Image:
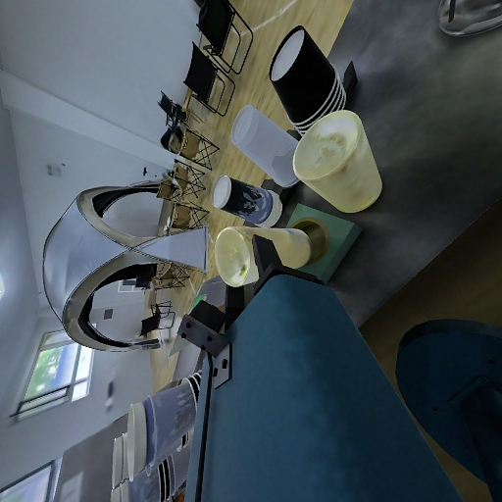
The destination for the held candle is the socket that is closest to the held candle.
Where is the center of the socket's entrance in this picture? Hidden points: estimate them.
(304, 241)

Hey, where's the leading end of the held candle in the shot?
(293, 248)

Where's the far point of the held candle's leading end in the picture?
(277, 245)

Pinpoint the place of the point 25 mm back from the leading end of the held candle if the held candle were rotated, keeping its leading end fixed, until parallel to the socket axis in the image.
(285, 247)

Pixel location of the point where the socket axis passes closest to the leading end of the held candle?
(302, 240)

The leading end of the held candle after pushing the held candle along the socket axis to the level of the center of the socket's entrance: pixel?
(295, 248)

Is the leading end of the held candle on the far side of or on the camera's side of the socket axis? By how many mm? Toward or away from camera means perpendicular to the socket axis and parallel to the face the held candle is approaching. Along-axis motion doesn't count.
14 mm to the far side

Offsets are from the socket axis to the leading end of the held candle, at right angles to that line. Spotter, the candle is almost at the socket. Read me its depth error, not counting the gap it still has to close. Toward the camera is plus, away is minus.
-14 mm

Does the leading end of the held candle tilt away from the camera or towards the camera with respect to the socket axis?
away

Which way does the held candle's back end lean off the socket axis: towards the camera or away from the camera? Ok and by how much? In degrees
2° towards

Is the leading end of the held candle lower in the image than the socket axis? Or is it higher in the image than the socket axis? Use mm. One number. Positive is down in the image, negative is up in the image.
17
